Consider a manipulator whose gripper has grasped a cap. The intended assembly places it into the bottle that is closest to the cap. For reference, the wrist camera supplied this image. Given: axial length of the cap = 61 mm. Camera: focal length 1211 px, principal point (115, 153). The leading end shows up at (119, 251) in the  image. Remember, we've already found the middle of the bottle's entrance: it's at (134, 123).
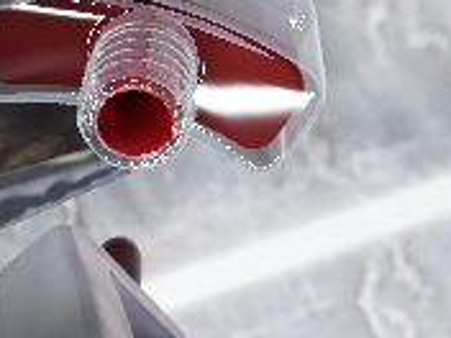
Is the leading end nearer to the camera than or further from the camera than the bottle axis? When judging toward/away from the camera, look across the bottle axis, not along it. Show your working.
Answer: Leading end at (119, 251), bottle at (134, 123)
Gap along the axis ≈ 20.5 mm
Pushed straight in, it lands at (133, 141)
Its miss has a component of 17.4 px further from the camera
Scale that way ≈ 8.98 px/mm
Offset = 17.4 / 8.98 = 1.9 mm
=> further
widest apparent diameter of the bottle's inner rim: 74 px
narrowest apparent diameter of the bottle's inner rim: 66 px
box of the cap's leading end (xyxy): [96, 232, 142, 270]
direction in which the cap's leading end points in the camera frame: [-0.02, -0.46, 0.89]
